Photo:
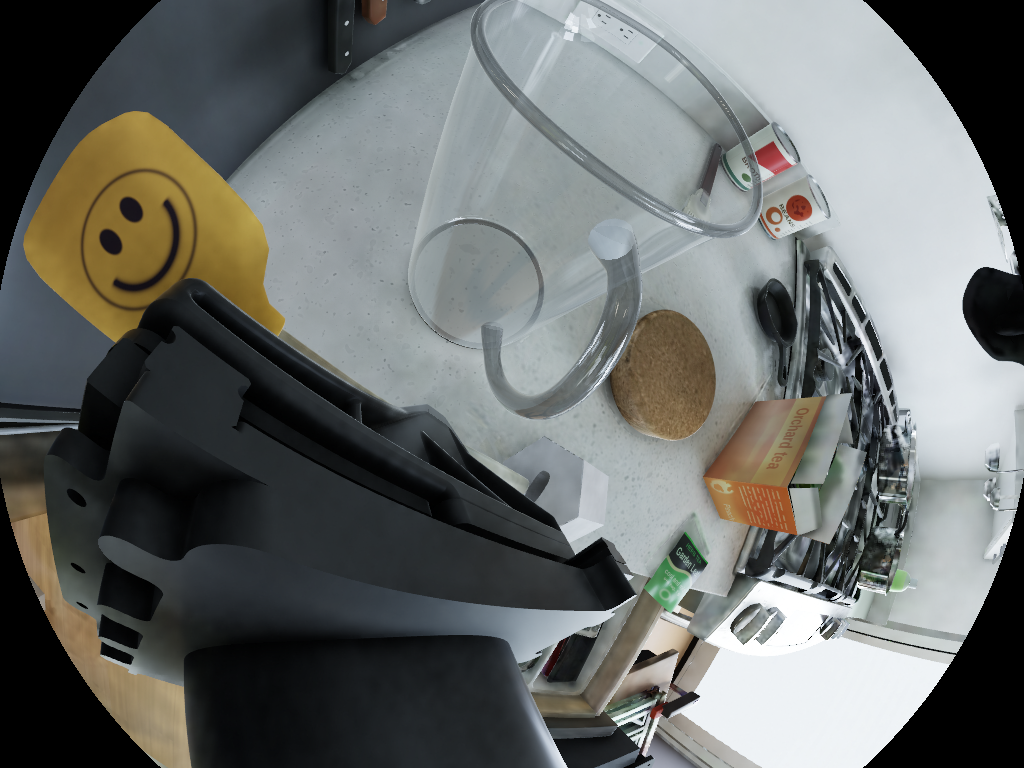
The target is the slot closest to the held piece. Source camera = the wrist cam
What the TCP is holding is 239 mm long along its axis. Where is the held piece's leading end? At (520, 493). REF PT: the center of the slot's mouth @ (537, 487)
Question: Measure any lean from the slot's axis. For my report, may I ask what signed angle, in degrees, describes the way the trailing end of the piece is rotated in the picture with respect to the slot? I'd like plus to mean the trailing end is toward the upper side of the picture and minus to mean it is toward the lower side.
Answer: +4°
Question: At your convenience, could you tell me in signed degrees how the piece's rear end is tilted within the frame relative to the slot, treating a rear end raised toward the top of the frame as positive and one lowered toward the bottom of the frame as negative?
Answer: +4°
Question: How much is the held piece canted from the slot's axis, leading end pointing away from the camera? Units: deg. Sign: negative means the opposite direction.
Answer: 1
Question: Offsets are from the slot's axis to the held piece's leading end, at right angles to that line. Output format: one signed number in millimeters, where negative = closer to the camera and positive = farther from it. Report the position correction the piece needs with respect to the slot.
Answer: -2.4
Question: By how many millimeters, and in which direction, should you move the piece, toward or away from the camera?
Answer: 2.4 mm toward the camera
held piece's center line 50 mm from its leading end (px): (466, 465)
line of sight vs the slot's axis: 32°
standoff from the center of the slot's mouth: 9.7 mm
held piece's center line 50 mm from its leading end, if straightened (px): (461, 470)
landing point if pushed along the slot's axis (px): (529, 496)
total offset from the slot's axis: 7.1 mm
